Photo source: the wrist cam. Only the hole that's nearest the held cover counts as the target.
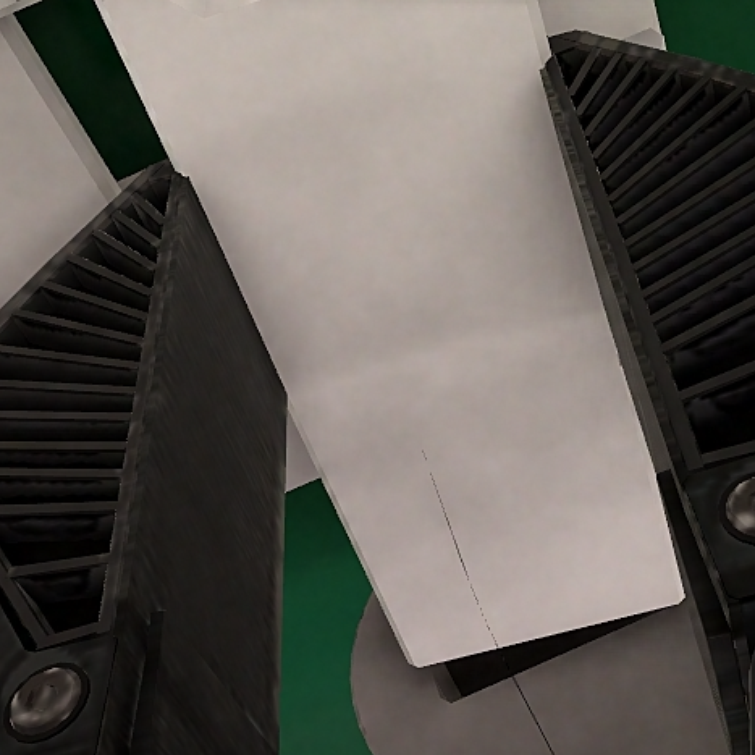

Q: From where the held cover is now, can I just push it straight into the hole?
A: Not yet. Swing the held cover's back end 7.3° closer to the camera, pivoting on its leading end. Turn it 12.1° counterclockwise, as seen from its back end. Shift the held cover 0.002 m right and 0.001 m farther from the camera. Then guide it straight in.

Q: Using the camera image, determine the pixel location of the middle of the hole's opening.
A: [564, 619]

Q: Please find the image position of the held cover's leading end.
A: [545, 616]

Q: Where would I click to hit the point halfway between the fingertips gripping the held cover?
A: [398, 193]

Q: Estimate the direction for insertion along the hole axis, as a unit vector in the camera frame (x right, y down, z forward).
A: [0.28, 0.68, 0.68]

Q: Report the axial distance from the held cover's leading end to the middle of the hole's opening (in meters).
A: 0.003

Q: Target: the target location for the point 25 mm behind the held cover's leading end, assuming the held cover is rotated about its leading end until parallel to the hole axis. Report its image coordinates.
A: [494, 491]

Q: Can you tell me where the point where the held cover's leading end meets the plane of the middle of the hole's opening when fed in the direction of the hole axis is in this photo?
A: [550, 629]
